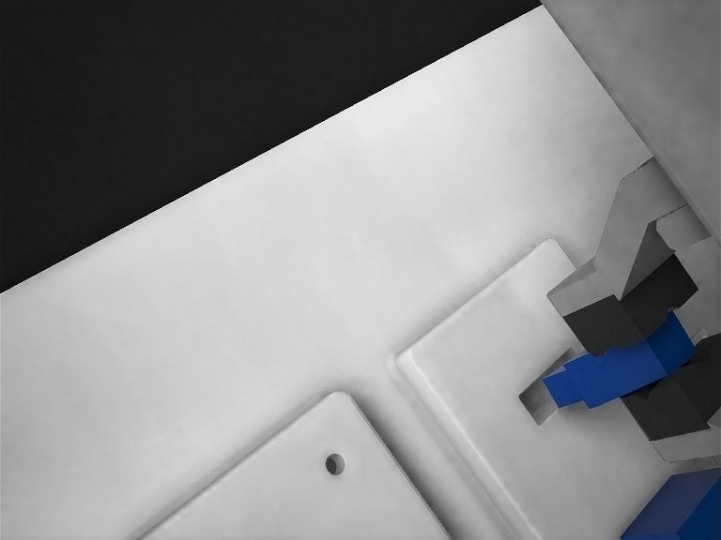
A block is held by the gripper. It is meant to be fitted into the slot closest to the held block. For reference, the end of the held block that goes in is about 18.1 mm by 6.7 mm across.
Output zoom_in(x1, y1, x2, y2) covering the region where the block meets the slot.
zoom_in(471, 220, 721, 470)
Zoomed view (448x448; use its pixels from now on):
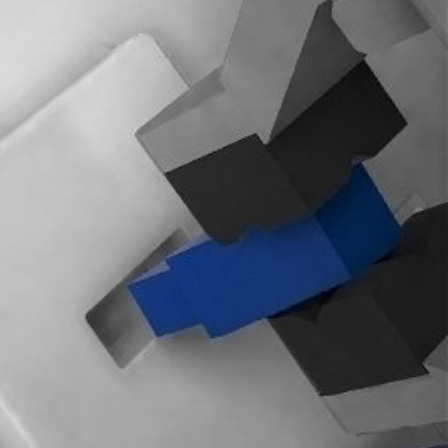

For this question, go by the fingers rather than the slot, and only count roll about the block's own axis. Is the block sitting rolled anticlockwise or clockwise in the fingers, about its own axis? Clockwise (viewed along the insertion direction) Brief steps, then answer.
Across its leading end, its midline runs from (178, 250) to (208, 301)
Square in the fingers, that would run from (176, 252) to (210, 299)
So it's rolled about 6° clockwise
So: Clockwise

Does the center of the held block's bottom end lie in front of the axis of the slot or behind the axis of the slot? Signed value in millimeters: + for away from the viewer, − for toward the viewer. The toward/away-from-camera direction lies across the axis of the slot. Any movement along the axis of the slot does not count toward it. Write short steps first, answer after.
Leading end at (193, 275), slot at (153, 296)
Gap along the axis ≈ 6.3 mm
Pushed straight in, it lands at (159, 287)
Its miss has a component of 9.6 px away from the viewer
Scale that way ≈ 6.62 px/mm
Offset = 9.6 / 6.62 = 1.5 mm
So: 1.5

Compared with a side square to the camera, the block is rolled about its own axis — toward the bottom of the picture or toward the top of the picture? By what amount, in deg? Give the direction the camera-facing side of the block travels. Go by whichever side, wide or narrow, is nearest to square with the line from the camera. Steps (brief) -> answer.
Across its leading end, its midline runs from (178, 250) to (208, 301)
Square to the camera, that would run from (182, 248) to (204, 303)
So it's rolled about 11° toward the bottom of the picture
So: 11° down

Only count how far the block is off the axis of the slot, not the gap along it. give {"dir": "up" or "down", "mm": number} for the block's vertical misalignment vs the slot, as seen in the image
{"dir": "up", "mm": 0.7}

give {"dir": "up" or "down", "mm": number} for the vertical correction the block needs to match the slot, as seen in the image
{"dir": "down", "mm": 0.7}

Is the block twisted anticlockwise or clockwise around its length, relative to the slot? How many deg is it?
7° clockwise

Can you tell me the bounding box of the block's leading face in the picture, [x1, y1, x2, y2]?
[126, 217, 257, 337]

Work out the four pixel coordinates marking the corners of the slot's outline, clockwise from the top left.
(84, 316), (181, 225), (218, 276), (122, 370)

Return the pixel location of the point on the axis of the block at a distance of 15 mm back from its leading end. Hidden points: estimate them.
(282, 244)

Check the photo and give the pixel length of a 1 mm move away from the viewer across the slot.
6.7

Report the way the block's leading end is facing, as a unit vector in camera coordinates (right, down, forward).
[-0.41, 0.33, 0.85]

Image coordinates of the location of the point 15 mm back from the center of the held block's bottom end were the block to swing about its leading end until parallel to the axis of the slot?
(283, 245)

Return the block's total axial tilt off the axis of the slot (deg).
0
